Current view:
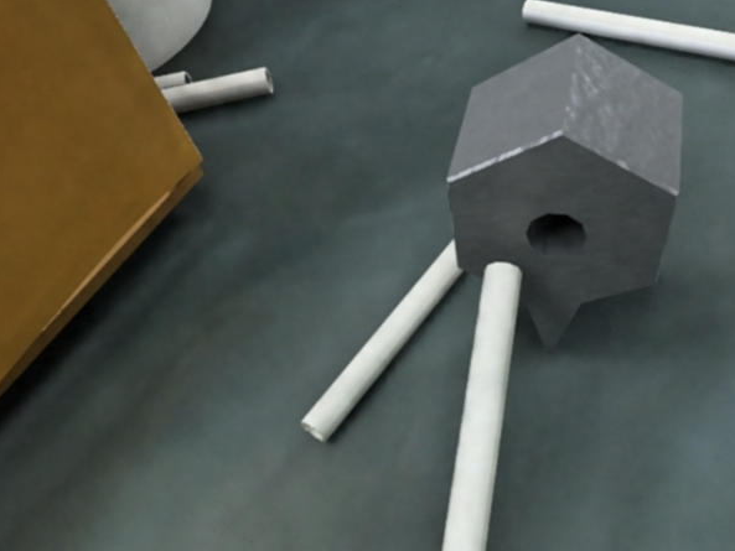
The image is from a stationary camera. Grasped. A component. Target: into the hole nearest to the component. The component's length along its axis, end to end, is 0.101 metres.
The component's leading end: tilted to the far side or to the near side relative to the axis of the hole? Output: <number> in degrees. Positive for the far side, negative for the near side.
-11.5

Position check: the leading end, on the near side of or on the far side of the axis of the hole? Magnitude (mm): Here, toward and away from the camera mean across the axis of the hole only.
Far side, 4.6 mm

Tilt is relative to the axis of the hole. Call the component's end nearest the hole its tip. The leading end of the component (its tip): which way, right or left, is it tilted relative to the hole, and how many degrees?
Left, 2.4°

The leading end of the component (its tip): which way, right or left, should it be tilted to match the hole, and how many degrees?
Right, 2.4°

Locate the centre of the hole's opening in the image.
[555, 235]

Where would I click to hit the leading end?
[503, 271]

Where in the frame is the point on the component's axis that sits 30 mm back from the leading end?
[474, 473]

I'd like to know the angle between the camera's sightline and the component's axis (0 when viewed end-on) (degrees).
60.8°

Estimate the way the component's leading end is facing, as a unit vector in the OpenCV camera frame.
[0.16, -0.93, 0.33]

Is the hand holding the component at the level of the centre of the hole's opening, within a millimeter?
No

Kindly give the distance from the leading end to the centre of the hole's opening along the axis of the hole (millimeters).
4.1 mm

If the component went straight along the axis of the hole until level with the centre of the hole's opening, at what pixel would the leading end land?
[507, 250]
